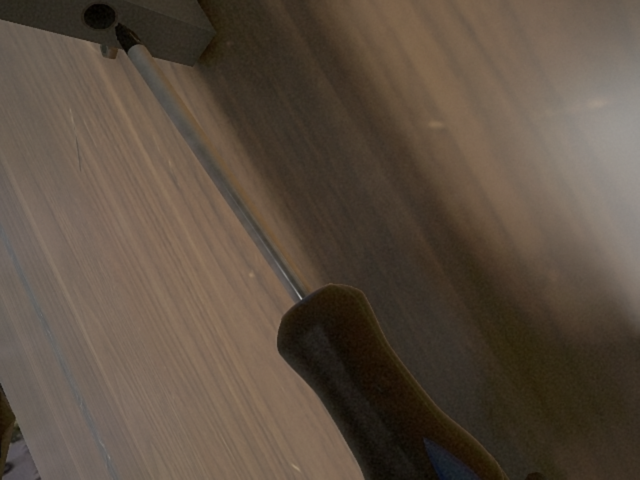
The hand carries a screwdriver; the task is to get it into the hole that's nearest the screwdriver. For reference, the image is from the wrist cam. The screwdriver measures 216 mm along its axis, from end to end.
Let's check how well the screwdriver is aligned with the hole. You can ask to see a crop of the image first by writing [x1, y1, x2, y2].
[70, 0, 190, 120]
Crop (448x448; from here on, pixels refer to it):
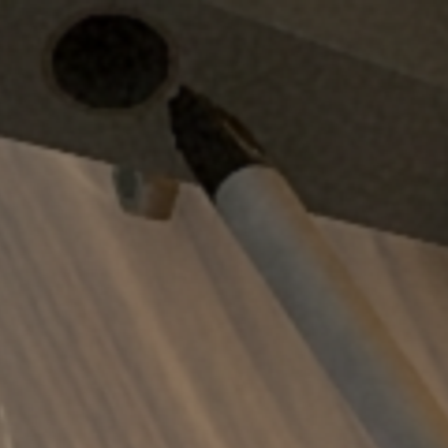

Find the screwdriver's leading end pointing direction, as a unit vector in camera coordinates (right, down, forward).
[-0.57, -0.81, 0.14]

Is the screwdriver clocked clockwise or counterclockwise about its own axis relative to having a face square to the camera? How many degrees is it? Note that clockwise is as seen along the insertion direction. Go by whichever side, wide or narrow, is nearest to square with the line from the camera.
Counterclockwise, 24°

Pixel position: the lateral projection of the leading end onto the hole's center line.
(141, 116)

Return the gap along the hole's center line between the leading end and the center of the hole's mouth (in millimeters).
5.8 mm

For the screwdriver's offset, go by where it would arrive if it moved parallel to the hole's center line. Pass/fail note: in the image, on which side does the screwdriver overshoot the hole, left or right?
Right

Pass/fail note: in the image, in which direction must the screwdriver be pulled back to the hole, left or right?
Left

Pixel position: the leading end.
(184, 98)

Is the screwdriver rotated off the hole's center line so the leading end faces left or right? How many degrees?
Left, 4°

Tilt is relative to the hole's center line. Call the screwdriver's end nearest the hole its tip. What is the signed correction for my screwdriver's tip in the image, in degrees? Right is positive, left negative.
4°

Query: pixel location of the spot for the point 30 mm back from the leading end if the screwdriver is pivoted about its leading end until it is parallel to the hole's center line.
(347, 386)

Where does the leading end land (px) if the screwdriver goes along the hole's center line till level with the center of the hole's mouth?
(154, 45)

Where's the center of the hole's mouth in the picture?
(112, 63)

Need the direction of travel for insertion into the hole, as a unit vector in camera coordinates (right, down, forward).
[-0.51, -0.85, 0.15]

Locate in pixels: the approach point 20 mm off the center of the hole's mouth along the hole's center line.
(217, 251)

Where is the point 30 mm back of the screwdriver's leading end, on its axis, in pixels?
(371, 373)

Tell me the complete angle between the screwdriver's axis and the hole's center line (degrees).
4°
